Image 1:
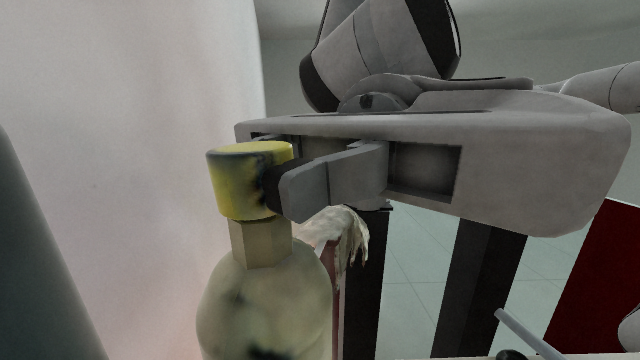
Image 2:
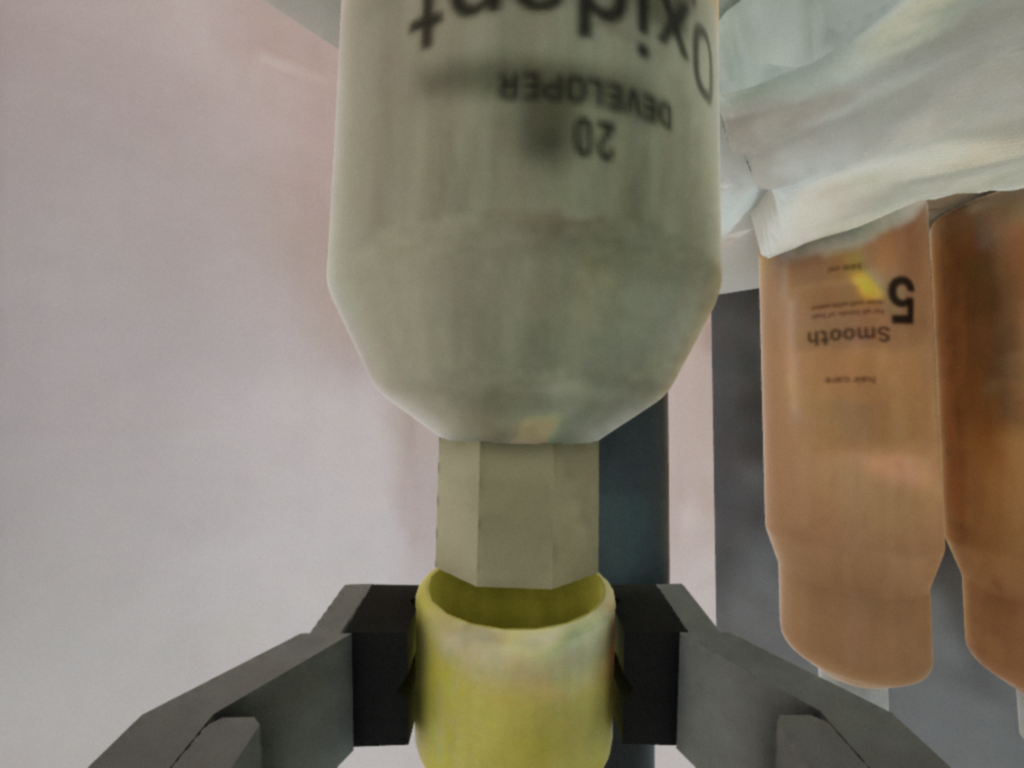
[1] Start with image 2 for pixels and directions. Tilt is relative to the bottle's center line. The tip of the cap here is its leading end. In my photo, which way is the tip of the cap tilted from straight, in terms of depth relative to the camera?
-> Toward the camera

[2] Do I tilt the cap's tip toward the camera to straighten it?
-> No.
